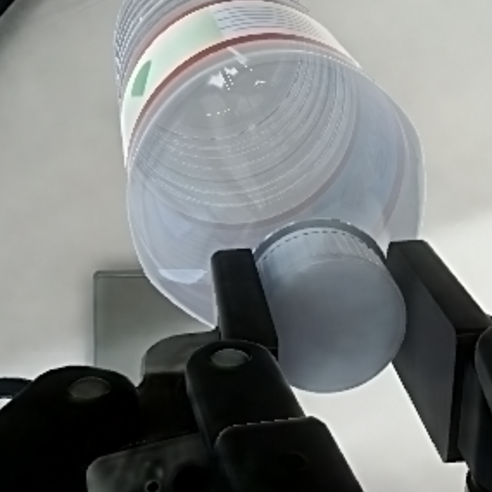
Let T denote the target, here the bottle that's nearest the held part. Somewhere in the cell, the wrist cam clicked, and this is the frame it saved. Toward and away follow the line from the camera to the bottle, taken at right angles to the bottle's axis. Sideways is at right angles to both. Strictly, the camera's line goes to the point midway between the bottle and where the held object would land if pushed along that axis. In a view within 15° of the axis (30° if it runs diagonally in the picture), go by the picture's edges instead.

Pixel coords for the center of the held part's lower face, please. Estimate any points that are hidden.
(314, 288)
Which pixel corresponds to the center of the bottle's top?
(308, 273)
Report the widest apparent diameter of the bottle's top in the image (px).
126
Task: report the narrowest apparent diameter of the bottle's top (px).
108
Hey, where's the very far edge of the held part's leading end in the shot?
(341, 350)
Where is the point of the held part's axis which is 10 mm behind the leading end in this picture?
(324, 311)
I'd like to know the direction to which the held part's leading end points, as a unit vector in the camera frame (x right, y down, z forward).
[-0.04, -0.36, 0.93]
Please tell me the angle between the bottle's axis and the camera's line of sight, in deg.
30
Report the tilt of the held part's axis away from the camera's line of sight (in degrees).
26
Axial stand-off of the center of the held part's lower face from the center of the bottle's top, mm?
8.5 mm
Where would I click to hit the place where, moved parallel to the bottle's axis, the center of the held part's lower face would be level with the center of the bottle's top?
(304, 266)
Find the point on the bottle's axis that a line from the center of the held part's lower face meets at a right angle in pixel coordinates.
(318, 295)
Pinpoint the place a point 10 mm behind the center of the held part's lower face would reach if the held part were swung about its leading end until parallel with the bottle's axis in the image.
(326, 316)
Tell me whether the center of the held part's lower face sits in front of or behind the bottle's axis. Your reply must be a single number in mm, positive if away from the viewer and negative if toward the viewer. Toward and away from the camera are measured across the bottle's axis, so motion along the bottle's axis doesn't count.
-1.7
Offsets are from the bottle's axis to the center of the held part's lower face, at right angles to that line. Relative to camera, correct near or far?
Far
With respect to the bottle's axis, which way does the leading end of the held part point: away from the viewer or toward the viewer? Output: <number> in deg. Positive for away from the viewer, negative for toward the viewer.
6
